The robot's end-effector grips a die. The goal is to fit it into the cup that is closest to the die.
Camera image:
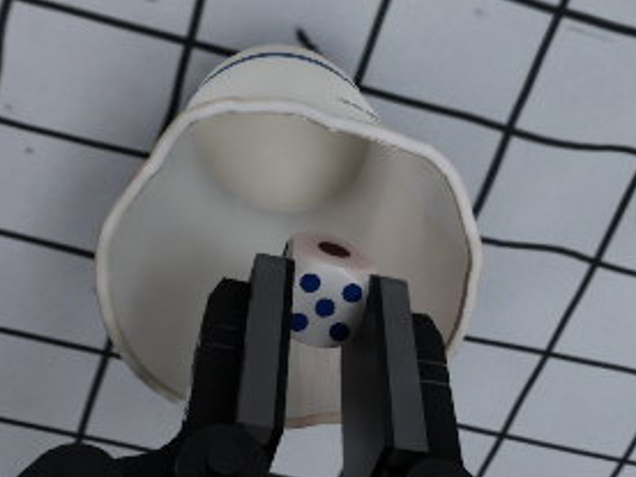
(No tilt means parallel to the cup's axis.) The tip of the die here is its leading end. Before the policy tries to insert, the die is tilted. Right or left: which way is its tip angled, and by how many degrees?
Left, 3 degrees
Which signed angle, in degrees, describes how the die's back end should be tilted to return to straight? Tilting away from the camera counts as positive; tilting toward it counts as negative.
+10°
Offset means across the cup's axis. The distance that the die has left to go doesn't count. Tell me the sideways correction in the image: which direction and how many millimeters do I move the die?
Left, 4.2 mm
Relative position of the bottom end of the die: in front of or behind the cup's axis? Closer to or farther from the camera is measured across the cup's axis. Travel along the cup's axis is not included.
in front
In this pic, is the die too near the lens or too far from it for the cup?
Too near
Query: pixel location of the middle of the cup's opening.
[297, 279]
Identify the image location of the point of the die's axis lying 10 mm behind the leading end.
[322, 293]
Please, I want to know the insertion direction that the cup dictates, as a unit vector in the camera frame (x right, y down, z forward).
[-0.04, -0.41, 0.91]
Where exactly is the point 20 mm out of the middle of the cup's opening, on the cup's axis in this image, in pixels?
[298, 345]
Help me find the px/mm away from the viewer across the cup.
4.2
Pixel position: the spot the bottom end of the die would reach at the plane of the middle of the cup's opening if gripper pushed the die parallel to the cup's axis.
[317, 263]
